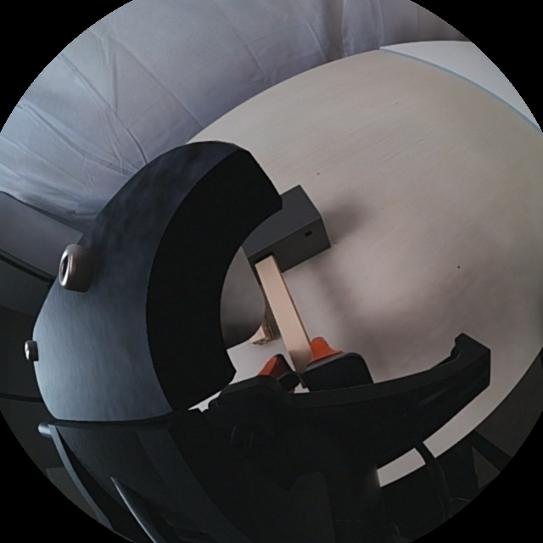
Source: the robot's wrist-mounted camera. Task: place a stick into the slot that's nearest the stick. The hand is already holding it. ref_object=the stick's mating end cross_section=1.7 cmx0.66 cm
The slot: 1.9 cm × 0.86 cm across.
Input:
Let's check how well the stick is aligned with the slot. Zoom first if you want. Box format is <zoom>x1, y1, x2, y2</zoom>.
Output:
<zoom>200, 230, 300, 330</zoom>
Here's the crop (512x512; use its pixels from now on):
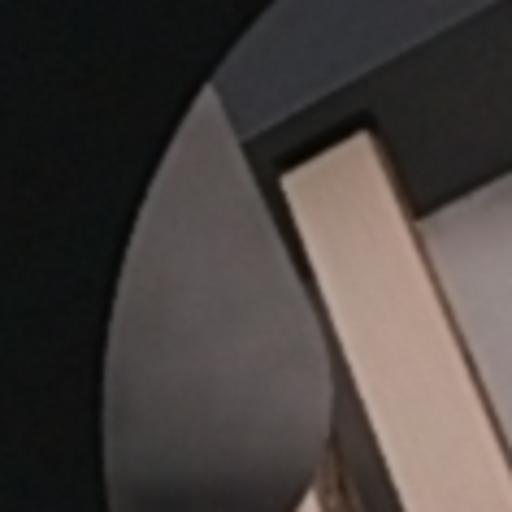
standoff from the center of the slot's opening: 2.8 mm
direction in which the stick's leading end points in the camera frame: [-0.34, -0.84, 0.43]
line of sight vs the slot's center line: 60°
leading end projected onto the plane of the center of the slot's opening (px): (324, 144)
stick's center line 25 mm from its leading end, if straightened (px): (381, 288)
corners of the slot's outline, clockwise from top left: (267, 161), (365, 106), (384, 125), (289, 178)
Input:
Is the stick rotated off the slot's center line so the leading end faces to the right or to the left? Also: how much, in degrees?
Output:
0°
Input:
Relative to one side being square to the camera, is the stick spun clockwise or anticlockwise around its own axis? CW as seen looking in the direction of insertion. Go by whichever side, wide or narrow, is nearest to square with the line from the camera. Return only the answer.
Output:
anticlockwise
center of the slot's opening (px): (326, 143)
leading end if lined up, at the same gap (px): (332, 157)
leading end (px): (329, 158)
